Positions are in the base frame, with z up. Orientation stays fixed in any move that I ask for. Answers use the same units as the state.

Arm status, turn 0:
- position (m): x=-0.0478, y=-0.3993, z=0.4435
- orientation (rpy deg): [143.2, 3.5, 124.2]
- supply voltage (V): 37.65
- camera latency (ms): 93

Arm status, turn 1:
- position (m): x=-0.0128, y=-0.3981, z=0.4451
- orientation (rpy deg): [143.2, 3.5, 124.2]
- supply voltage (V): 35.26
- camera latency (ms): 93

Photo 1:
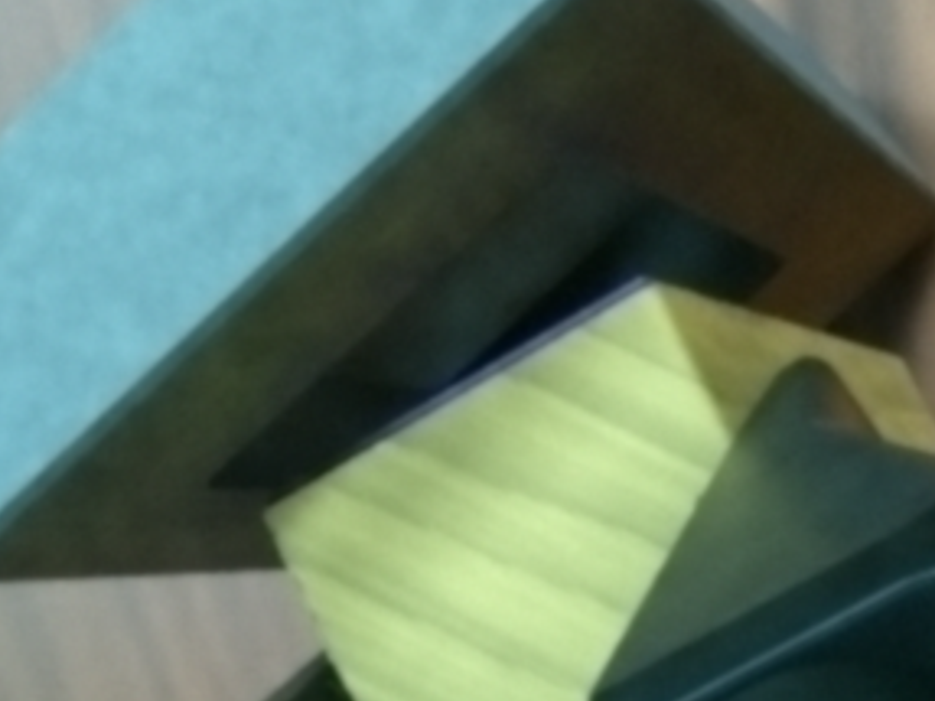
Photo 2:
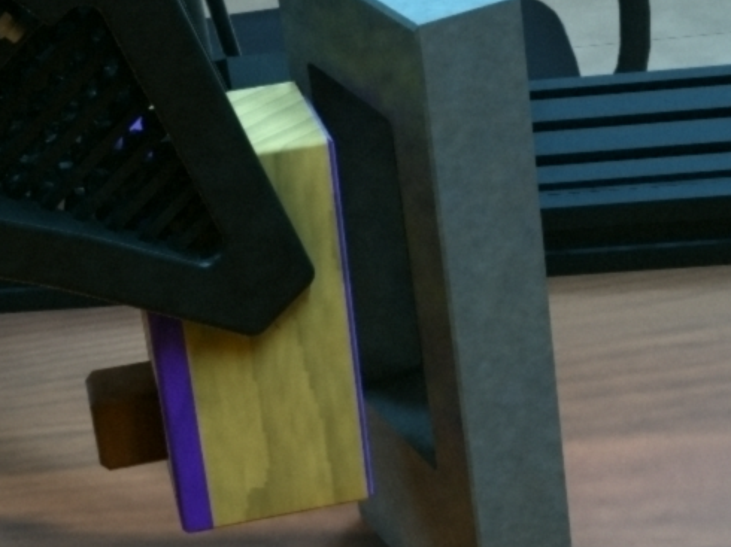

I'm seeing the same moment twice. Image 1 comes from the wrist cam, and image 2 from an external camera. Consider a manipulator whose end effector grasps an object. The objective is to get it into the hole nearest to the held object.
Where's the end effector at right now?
x=-0.0128, y=-0.3981, z=0.4451
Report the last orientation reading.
[143.2, 3.5, 124.2]
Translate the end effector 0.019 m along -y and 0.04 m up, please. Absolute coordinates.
x=-0.0128, y=-0.4171, z=0.4851
